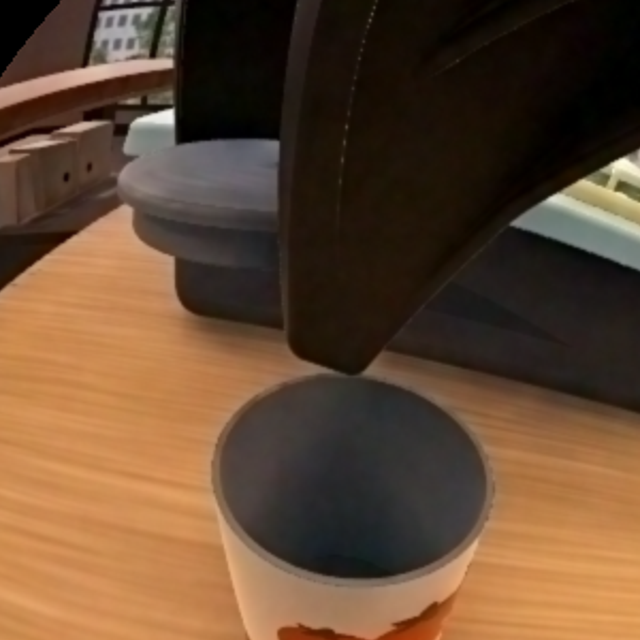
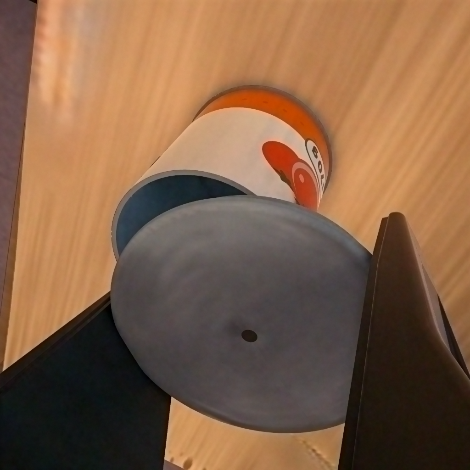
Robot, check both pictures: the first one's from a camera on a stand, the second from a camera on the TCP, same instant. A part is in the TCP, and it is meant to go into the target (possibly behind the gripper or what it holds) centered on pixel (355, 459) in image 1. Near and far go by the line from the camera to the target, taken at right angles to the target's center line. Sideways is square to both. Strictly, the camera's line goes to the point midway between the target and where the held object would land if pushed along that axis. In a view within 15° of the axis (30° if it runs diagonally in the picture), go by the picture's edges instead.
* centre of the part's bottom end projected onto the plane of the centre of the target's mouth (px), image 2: (291, 217)
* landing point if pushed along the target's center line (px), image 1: (259, 381)
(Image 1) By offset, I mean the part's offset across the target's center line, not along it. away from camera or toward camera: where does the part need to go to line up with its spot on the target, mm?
toward camera, 18.1 mm
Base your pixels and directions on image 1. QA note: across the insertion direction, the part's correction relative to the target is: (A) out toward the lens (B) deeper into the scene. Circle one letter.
A
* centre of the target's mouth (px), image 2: (200, 258)
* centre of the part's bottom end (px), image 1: (274, 215)
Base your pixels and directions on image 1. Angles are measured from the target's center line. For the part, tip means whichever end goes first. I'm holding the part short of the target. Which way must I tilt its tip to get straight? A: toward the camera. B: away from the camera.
B
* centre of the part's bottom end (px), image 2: (259, 305)
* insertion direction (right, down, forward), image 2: [0.27, -0.52, 0.81]
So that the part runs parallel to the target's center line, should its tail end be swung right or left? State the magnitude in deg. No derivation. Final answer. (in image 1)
left, 1°
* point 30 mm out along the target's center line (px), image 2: (149, 348)
